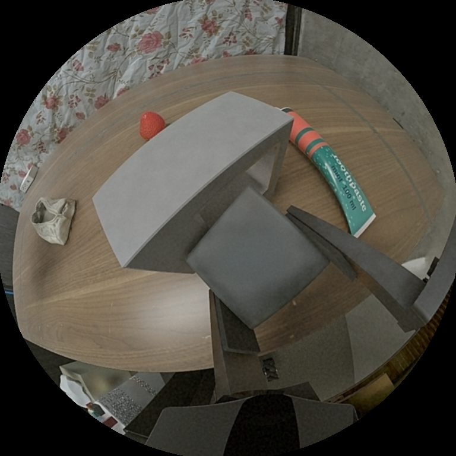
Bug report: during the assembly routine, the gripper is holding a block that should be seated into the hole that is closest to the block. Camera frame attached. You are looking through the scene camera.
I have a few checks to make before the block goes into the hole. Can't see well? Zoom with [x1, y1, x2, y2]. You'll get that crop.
[120, 100, 360, 340]
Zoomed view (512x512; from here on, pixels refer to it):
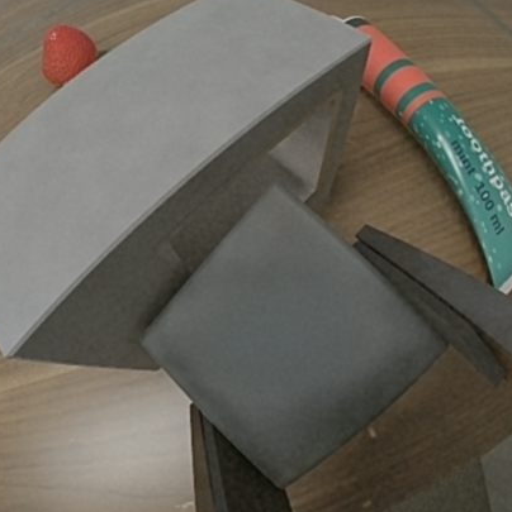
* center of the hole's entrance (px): [264, 207]
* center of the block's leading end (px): [231, 267]
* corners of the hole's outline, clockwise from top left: [168, 241], [336, 96], [315, 190], [207, 295]
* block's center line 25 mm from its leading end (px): [289, 325]
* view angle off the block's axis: 75°
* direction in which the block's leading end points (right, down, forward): [-0.69, -0.68, 0.25]
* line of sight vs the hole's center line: 71°
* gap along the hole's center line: 3 mm
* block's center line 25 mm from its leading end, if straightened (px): [290, 324]
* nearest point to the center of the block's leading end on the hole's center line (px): [270, 213]
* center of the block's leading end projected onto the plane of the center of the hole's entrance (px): [224, 262]
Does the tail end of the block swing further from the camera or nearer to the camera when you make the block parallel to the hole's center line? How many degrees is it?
1° nearer
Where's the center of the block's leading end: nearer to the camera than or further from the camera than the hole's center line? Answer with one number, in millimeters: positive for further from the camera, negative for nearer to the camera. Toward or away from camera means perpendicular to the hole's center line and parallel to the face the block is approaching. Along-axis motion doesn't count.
7
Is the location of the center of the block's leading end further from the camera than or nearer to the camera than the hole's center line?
further
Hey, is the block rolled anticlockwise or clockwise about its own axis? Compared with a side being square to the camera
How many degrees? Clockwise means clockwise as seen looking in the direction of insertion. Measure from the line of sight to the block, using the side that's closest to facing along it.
12° anticlockwise
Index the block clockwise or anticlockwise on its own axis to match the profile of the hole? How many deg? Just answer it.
20° clockwise
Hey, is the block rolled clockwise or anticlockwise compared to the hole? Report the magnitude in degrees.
20° anticlockwise
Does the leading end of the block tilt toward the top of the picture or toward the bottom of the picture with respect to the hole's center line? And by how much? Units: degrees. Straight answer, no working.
1° up
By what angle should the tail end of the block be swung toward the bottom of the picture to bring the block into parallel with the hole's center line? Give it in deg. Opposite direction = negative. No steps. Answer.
-1
